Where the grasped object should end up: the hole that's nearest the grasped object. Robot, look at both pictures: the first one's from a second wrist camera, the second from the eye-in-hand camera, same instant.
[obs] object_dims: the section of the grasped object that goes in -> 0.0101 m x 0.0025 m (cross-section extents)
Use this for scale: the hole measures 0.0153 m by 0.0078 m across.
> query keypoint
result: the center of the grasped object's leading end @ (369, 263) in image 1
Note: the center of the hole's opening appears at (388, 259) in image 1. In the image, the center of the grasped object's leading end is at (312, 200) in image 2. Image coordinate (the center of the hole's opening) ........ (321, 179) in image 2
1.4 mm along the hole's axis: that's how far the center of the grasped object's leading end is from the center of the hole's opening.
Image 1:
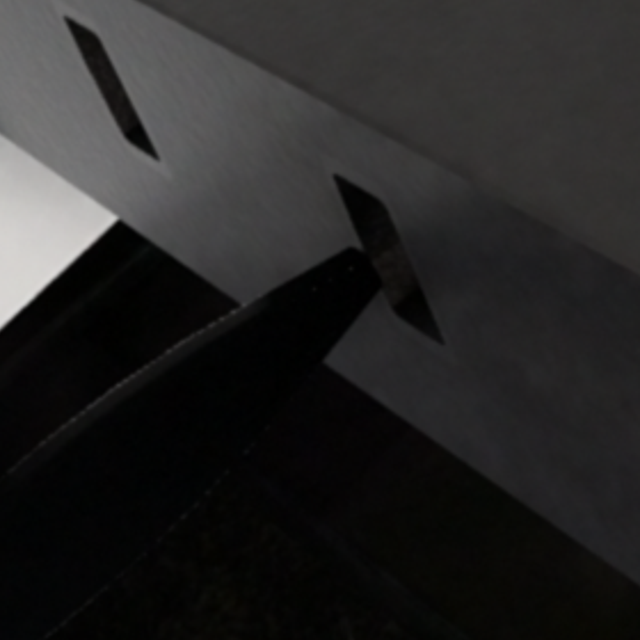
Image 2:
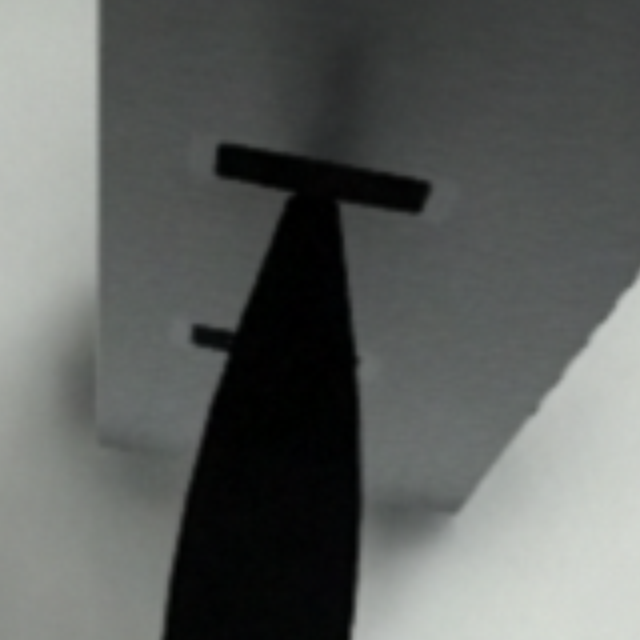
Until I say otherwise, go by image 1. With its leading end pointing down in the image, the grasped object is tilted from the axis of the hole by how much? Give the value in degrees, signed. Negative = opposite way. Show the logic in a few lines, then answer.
Leading end at (369, 263)
30 mm back along its center line: (79, 516)
If it were straight, that would be at (62, 493)
The difference has a component of 27.8 px down in the image
At about 13.25 px/mm, that's 27.8 / 13.25 = 2.1 mm
Its tail end leans asin(2.1 / 30) = 4° that way, so its leading end points up in the image
Answer: -4

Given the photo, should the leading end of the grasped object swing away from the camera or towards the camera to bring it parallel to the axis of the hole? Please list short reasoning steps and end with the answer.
Leading end at (369, 263)
30 mm back along its center line: (79, 516)
If it were straight, that would be at (62, 493)
The difference has a component of 2.0 px away from the camera
At about 1.83 px/mm, that's 2.0 / 1.83 = 1.1 mm
Its tail end leans asin(1.1 / 30) = 2° that way, so its leading end points towards the camera
Answer: Away

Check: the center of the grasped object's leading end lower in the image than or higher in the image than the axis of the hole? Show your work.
Leading end at (369, 263), hole at (388, 259)
Gap along the axis ≈ 1.4 mm
Pushed straight in, it lands at (382, 253)
Its miss has a component of 7.9 px up in the image
Scale that way ≈ 12.84 px/mm
Offset = 7.9 / 12.84 = 0.6 mm
Answer: Higher

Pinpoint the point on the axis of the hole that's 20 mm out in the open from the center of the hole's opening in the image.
(186, 410)

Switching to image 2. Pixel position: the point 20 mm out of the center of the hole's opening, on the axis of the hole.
(266, 455)

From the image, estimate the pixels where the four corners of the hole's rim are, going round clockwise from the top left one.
(217, 140), (435, 181), (420, 217), (212, 177)

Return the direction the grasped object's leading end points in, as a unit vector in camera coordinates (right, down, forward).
[0.12, -0.99, 0.05]

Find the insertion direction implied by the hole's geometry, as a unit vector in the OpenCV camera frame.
[0.20, -0.98, 0.04]

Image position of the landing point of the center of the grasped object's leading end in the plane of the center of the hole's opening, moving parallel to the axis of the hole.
(316, 181)
